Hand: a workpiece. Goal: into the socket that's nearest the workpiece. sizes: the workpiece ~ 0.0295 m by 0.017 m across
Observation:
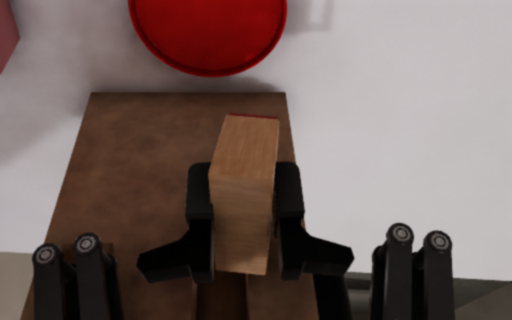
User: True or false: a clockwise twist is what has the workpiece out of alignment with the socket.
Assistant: True
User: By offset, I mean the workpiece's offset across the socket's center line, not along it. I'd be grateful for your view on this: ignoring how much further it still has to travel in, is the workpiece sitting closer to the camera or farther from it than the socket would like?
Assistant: farther
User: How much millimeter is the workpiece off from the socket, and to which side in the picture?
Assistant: 9.2 mm to the right
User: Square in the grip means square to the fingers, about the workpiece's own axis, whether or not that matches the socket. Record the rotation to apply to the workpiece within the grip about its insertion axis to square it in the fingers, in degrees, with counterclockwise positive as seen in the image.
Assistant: +9°
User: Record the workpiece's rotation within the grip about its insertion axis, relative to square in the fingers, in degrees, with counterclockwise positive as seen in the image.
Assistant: -9°
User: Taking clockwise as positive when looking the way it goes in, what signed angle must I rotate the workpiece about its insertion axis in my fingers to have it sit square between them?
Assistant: -9°
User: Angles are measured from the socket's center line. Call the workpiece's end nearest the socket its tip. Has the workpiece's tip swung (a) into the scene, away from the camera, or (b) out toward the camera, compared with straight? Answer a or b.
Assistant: b
